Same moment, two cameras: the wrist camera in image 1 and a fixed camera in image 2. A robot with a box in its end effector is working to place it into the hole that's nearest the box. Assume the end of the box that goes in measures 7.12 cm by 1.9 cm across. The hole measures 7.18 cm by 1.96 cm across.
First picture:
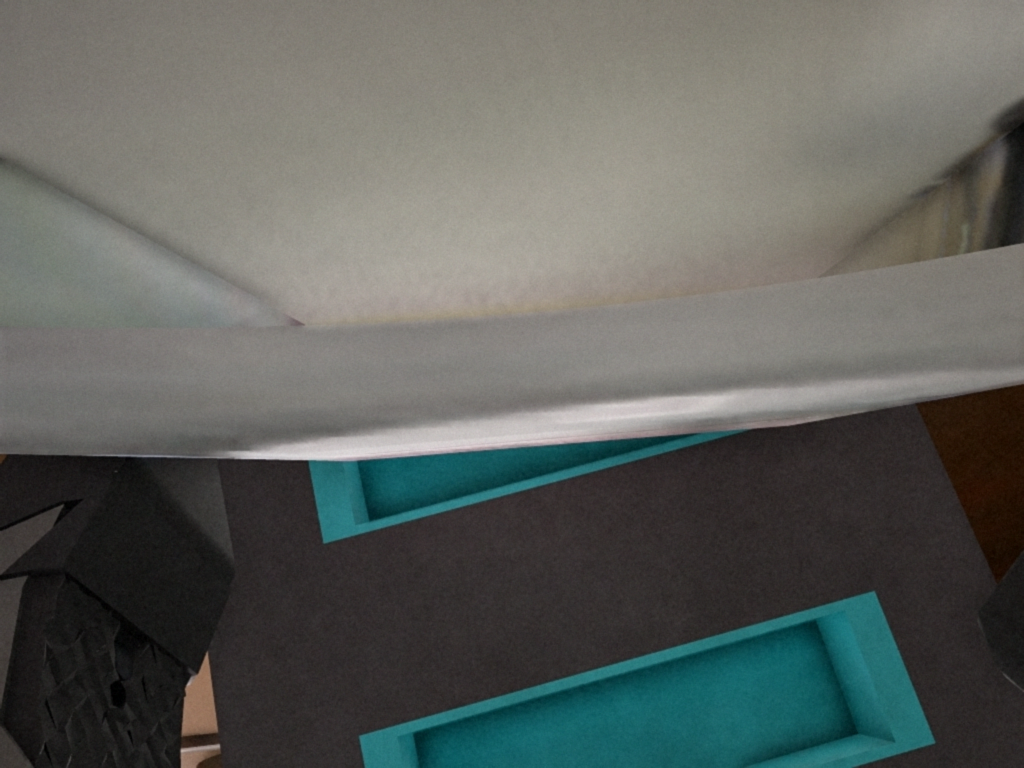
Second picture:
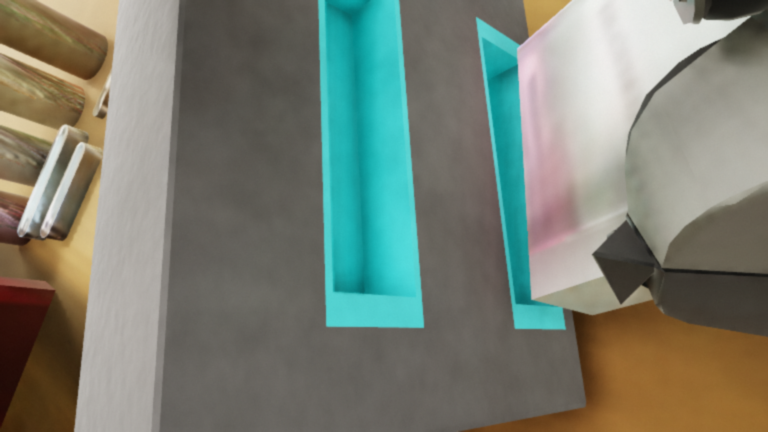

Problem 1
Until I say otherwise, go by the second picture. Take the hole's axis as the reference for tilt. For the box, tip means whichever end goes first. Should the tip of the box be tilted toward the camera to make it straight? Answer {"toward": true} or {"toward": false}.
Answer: {"toward": true}
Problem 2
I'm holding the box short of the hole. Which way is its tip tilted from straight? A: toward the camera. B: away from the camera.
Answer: B
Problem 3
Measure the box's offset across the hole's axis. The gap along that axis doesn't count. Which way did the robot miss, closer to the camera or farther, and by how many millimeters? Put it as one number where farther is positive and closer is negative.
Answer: +1.0 mm
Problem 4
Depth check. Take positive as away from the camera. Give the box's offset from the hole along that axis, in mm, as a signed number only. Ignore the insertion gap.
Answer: +1.0
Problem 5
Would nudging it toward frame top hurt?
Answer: No
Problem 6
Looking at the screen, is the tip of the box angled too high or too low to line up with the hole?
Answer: Too low
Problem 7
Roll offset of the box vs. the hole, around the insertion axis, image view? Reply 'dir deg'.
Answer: cw 11
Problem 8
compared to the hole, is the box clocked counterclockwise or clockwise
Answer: clockwise
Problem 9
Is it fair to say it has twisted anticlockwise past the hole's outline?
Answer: No
